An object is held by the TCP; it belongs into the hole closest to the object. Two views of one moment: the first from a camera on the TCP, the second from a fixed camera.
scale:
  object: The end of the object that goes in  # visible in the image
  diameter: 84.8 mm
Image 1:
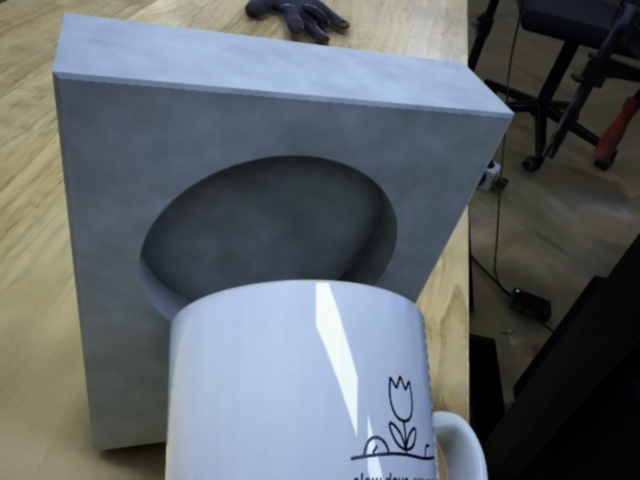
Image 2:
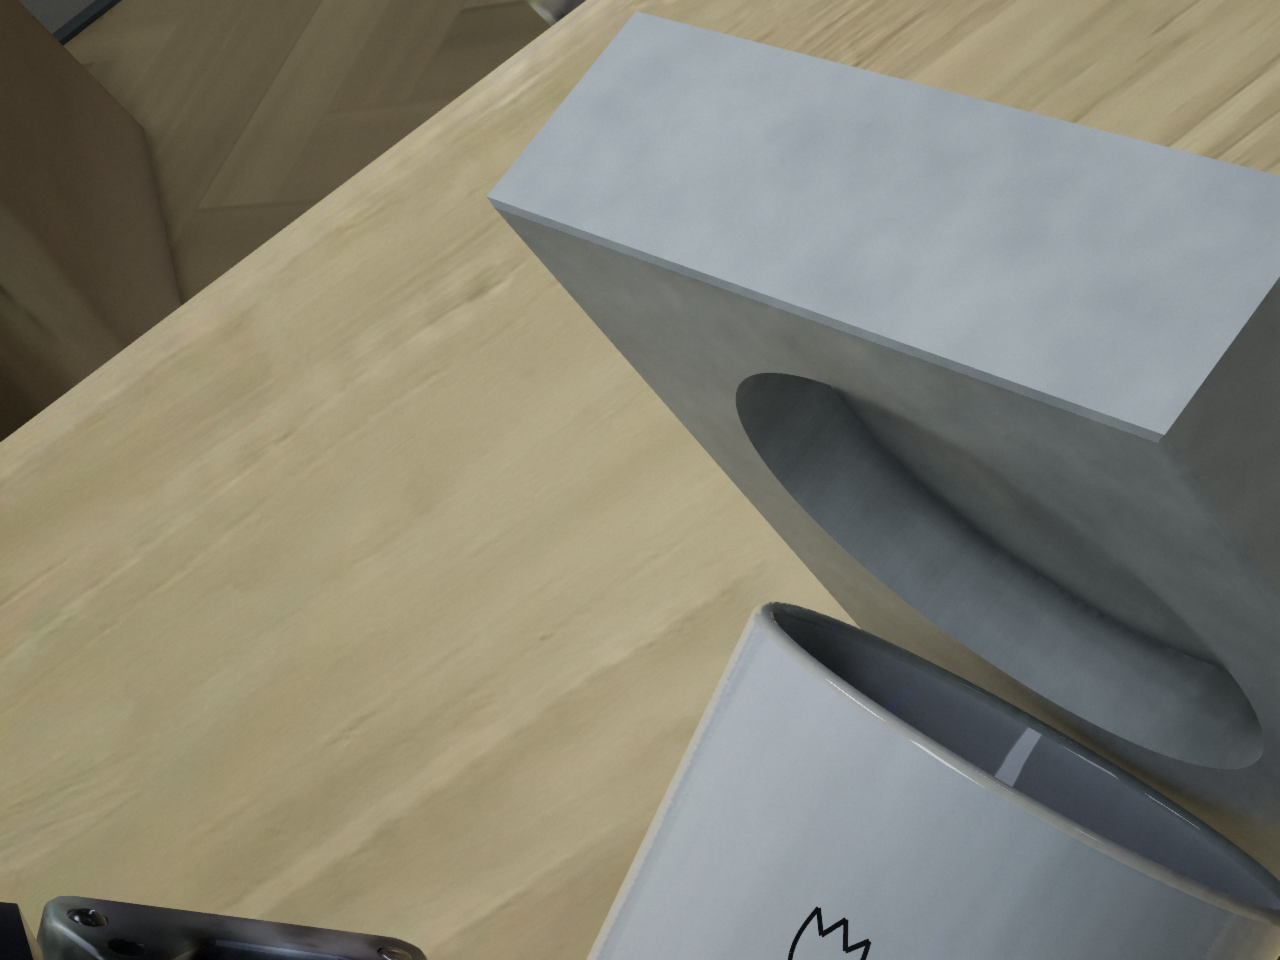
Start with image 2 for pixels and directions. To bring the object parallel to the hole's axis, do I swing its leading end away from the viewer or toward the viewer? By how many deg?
Away, 19°
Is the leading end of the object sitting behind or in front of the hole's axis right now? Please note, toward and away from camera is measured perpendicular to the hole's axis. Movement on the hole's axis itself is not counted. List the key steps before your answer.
Image 2: leading end at (1029, 750), hole at (991, 575)
Image 1: leading end at (298, 329), hole at (275, 262)
Let g be the gap along the axis, d the offset away from image 2's camera, and s the offset to the right in image 2
s ≈ 18.0 mm
In image 2 it looks 16.3 mm out along the axis: 0.97 g + 0.25 d - 0.01 s = 16.3
In image 1 it looks 1.4 mm across the axis (right is positive): -0.88 d + 0.47 s = 1.4
Solving: g = 14.9 mm, d = 8.0 mm
Answer: Behind
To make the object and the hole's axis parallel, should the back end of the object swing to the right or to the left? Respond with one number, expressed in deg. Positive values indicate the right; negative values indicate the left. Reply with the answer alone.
-6
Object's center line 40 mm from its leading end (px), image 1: (302, 455)
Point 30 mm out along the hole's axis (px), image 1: (295, 334)
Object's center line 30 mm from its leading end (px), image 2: (922, 939)
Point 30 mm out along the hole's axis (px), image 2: (862, 751)
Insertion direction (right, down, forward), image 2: [0.60, -0.77, 0.21]
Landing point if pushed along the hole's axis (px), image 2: (1091, 664)
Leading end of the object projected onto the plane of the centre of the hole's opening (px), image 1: (289, 296)
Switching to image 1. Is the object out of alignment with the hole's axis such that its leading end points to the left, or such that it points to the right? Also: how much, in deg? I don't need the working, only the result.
Right, 14°
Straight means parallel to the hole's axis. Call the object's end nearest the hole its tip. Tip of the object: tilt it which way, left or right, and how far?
14° to the left
